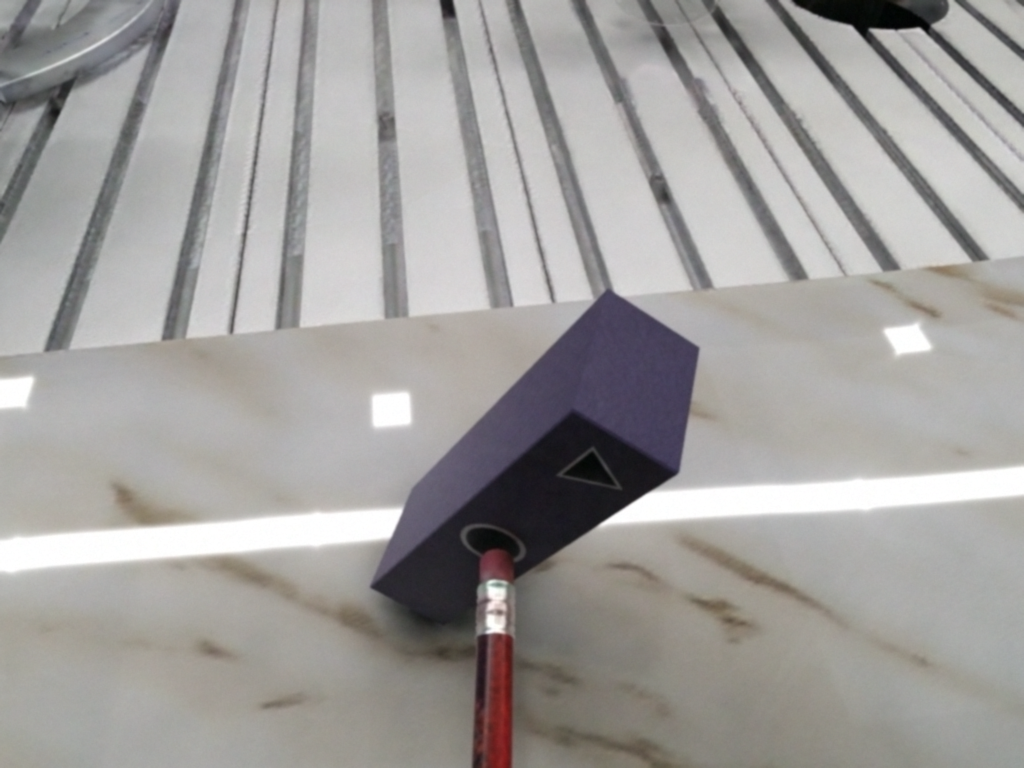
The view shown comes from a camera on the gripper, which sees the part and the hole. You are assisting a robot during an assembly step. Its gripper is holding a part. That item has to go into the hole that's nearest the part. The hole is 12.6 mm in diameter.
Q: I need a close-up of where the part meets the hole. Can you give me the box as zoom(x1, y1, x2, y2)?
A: zoom(390, 480, 590, 680)
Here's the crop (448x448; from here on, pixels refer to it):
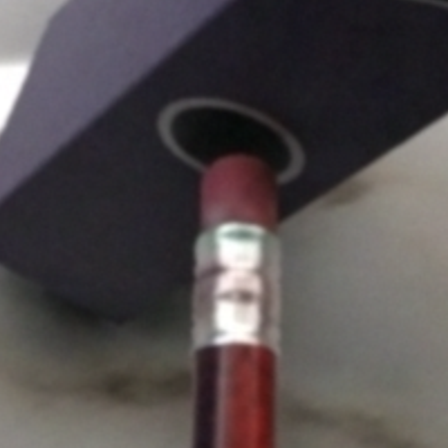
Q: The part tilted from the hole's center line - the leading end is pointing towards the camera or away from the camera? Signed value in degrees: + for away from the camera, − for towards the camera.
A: 3
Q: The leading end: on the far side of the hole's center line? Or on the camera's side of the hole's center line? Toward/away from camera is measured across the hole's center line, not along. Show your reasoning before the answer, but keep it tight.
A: Leading end at (240, 170), hole at (230, 143)
Gap along the axis ≈ 3.8 mm
Pushed straight in, it lands at (250, 137)
Its miss has a component of 11.8 px towards the camera
Scale that way ≈ 5.07 px/mm
Offset = 11.8 / 5.07 = 2.3 mm
Answer: camera's side
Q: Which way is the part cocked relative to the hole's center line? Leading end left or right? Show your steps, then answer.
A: Leading end at (240, 170)
20 mm back along its center line: (235, 367)
If it were straight, that would be at (179, 360)
The difference has a component of 55.7 px right
At about 11.16 px/mm, that's 55.7 / 11.16 = 5.0 mm
Its back end leans asin(5.0 / 20) = 14° that way, so its leading end points left
Answer: left
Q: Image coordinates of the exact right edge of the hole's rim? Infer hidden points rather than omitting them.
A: (291, 163)
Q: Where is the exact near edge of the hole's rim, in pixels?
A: (240, 111)
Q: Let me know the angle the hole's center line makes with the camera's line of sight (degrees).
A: 61°
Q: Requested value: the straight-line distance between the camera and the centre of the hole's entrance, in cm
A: 18.3 cm
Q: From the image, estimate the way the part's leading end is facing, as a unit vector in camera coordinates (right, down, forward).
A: [0.01, -0.74, 0.67]
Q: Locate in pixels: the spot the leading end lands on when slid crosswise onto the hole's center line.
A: (219, 175)
